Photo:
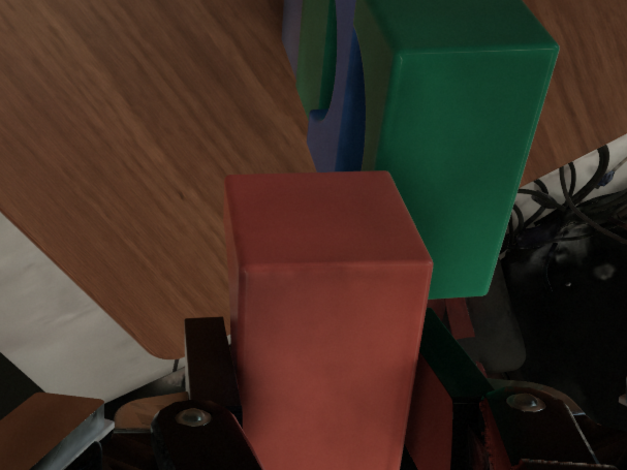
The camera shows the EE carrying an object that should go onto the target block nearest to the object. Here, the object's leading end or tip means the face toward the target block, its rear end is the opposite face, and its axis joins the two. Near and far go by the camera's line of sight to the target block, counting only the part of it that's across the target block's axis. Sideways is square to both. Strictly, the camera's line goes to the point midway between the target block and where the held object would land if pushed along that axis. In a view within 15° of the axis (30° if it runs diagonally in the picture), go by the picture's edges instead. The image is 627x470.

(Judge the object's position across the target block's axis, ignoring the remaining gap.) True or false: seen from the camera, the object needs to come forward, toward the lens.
True

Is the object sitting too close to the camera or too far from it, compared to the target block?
Too far

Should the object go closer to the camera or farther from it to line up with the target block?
Closer

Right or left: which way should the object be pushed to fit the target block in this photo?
It should be pushed to the right.

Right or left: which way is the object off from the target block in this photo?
It's off to the left.

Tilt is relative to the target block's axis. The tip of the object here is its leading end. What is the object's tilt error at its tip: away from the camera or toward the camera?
The tip is off by 8° away from the camera.

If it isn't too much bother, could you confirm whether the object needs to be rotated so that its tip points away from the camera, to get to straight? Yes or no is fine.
No
